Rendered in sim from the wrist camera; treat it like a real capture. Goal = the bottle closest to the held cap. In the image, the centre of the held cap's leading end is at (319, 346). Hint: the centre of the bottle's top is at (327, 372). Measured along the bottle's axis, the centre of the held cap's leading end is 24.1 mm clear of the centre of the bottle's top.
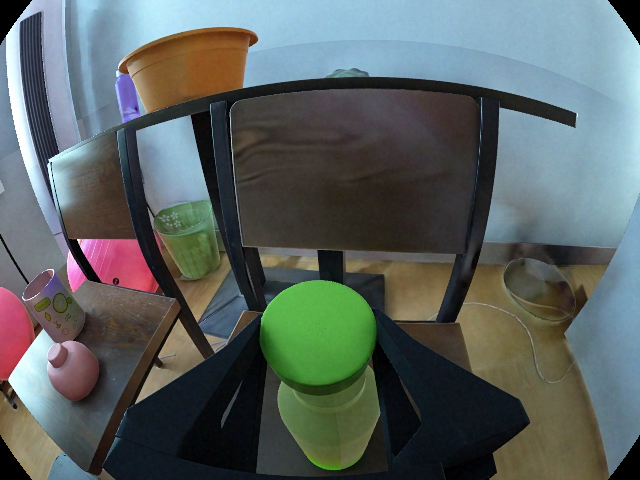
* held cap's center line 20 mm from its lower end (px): (317, 329)
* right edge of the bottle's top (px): (365, 367)
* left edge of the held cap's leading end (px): (269, 350)
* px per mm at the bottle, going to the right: 1.9
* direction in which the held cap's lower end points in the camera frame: [0.04, 0.70, 0.71]
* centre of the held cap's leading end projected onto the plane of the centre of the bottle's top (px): (322, 369)
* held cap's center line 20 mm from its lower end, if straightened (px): (316, 321)

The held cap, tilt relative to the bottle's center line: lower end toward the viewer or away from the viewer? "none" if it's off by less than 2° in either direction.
away

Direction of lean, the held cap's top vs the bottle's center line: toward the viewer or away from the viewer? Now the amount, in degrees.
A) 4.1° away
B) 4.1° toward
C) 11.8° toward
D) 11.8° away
C

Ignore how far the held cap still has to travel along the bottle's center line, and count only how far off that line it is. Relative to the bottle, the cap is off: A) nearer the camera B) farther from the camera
B

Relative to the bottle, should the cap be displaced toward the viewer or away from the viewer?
Toward the viewer
